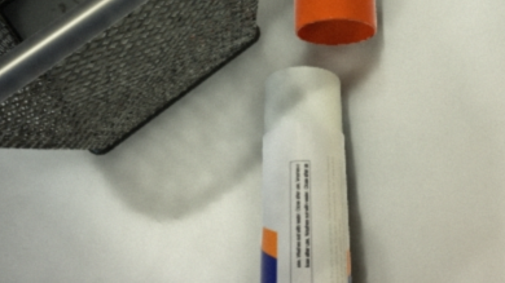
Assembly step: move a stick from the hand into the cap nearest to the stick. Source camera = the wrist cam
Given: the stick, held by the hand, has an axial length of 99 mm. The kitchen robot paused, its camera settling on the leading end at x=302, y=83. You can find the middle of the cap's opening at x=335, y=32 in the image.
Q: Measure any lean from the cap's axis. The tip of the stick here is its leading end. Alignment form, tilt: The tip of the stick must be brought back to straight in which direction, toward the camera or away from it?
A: The tip must be brought back 12.3° toward the camera.
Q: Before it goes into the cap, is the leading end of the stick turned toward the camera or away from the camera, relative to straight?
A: away
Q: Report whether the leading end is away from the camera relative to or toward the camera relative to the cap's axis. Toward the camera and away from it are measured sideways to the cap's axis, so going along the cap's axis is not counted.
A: away
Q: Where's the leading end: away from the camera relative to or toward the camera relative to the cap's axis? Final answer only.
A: away
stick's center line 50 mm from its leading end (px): x=304, y=237
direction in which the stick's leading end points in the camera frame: [-0.04, -0.87, 0.49]
